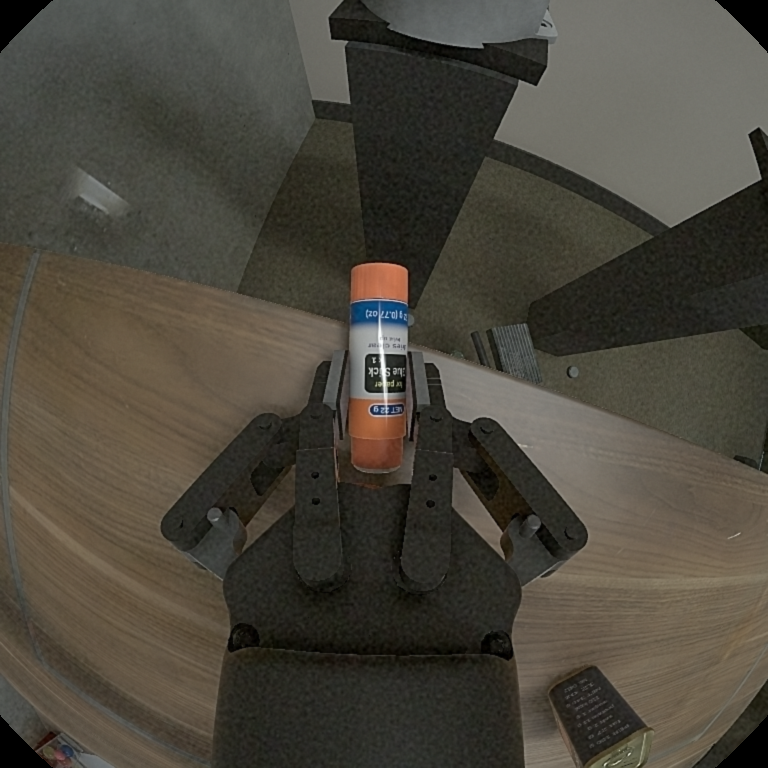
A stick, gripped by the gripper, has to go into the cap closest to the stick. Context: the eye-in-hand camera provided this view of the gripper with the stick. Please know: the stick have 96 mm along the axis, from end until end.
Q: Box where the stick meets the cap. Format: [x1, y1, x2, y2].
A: [240, 270, 510, 540]
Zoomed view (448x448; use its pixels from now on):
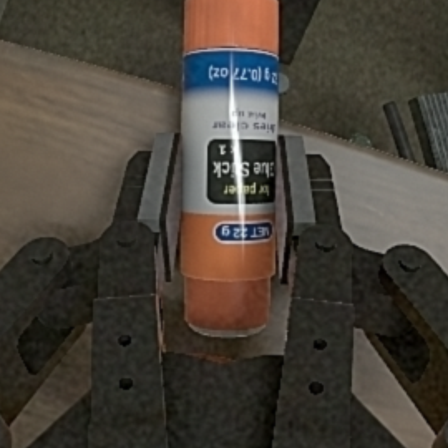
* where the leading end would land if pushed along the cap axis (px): (217, 368)
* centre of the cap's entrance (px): (218, 368)
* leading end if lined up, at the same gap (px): (228, 326)
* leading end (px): (227, 326)
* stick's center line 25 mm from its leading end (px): (228, 243)
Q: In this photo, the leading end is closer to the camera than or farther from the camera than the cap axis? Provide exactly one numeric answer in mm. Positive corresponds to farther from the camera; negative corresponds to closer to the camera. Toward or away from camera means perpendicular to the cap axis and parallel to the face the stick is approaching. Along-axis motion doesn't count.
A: -0.2
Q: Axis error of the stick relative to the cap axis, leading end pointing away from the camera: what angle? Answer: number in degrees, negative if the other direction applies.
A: 3.8
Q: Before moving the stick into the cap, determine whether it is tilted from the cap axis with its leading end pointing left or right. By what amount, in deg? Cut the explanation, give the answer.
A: 11.4° right
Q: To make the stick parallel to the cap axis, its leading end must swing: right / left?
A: left
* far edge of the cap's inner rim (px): (221, 357)
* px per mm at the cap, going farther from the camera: 1.0
